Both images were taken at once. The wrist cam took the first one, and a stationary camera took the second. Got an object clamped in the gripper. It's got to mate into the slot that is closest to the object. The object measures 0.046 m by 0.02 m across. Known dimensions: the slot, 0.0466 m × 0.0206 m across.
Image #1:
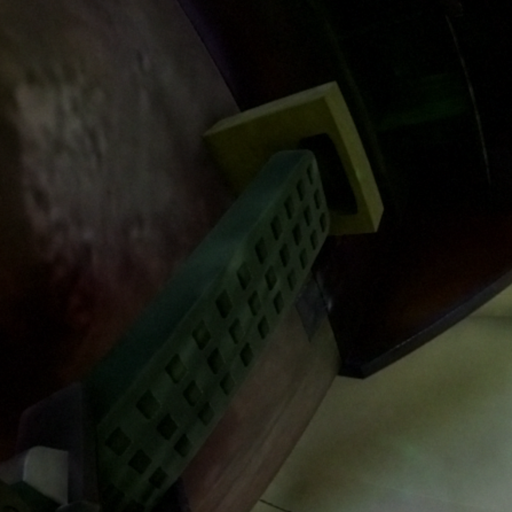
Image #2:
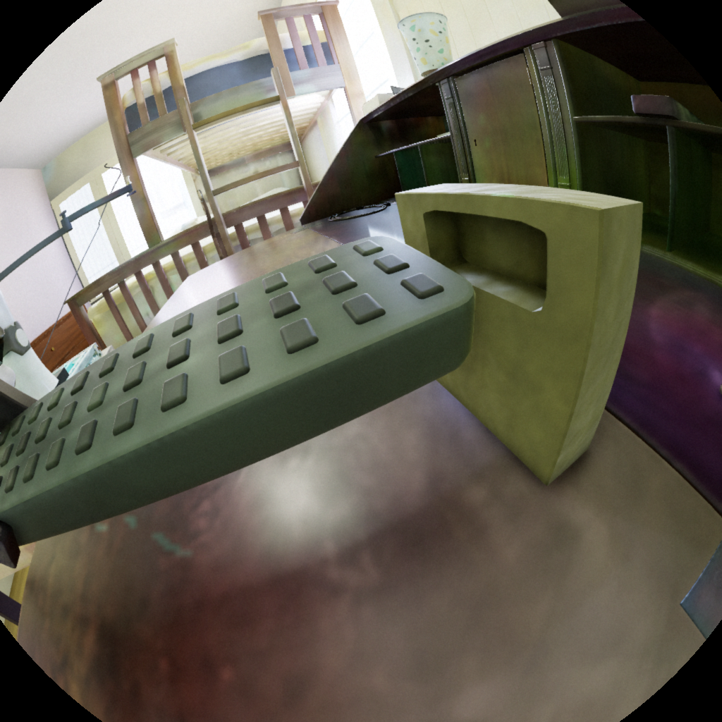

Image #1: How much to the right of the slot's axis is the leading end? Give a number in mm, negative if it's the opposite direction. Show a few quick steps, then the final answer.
Leading end at [307, 187], slot at [328, 177]
Gap along the axis ≈ 13.5 mm
Pushed straight in, it lands at [315, 173]
Its miss has a component of 13.4 px to the left
Scale that way ≈ 1.98 px/mm
Offset = 13.4 / 1.98 = 6.8 mm
Answer: -6.8
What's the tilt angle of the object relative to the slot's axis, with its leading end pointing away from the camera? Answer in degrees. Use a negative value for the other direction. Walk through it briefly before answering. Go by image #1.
If it were straight, the object would be seen about 39° from end-on
It's seen about 39° from end-on
Its back end leans 39 - 39 = 0°
Answer: 0
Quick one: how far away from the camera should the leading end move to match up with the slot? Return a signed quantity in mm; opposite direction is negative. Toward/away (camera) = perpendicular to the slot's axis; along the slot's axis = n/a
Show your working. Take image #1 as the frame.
Image #1: leading end at [307, 187], slot at [328, 177]
Image #2: leading end at [429, 283], slot at [475, 252]
Let g be the gap along the axis, d the offset away from image #1's camera, and s the offset to the right in image #1
s ≈ -6.8 mm
In image #1 it looks 9.1 mm out along the axis: 0.59 g + 0.81 d + 0.02 s = 9.1
In image #2 it looks 14.1 mm out along the axis: 0.79 g - 0.22 d - 0.57 s = 14.1
Solving: g = 13.4 mm, d = 1.6 mm
Answer: -1.6
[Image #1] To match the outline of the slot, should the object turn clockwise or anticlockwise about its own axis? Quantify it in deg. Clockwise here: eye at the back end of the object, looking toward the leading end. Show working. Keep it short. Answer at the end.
Across its leading end, its midline runs from [290, 187] to [323, 187]
Matched to the slot, that would run from [291, 189] to [322, 184]
So it's rolled about 9° clockwise
Answer: 9° anticlockwise
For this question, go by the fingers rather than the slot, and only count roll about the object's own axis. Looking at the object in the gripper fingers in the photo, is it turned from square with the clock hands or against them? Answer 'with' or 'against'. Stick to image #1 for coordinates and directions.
with
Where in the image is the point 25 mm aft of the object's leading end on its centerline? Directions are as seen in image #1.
[288, 217]
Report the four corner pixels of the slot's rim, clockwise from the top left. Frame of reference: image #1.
[292, 141], [328, 131], [360, 213], [326, 217]
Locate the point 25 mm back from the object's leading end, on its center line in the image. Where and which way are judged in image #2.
[340, 318]
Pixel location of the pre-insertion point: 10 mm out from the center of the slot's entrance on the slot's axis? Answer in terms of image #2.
[445, 261]
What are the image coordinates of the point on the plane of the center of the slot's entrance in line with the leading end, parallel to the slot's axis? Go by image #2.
[468, 269]
